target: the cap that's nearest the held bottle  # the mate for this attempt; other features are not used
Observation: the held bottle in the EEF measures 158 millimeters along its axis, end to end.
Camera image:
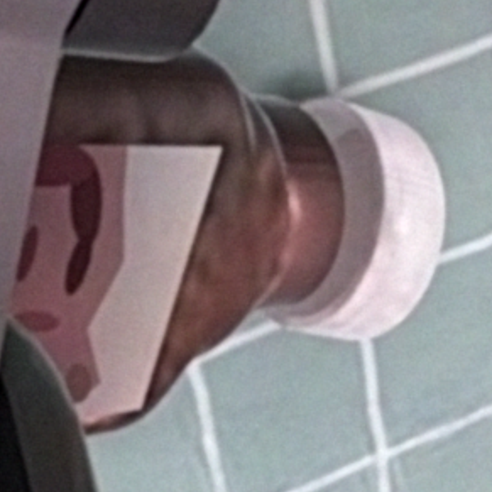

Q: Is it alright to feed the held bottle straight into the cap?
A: Not yet. Tilt the held bottle's back end 12° up in the image and 10° farther from the camera, pivoting on its leading end. Then push it straight in.
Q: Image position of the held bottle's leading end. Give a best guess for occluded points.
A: (268, 200)
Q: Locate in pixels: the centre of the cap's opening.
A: (305, 210)
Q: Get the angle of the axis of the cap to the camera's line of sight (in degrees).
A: 53°
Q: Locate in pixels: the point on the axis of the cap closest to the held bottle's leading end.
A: (267, 200)
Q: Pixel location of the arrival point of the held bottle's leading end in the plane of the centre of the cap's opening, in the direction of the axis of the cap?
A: (306, 210)
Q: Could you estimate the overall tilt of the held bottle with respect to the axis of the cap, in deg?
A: 15°
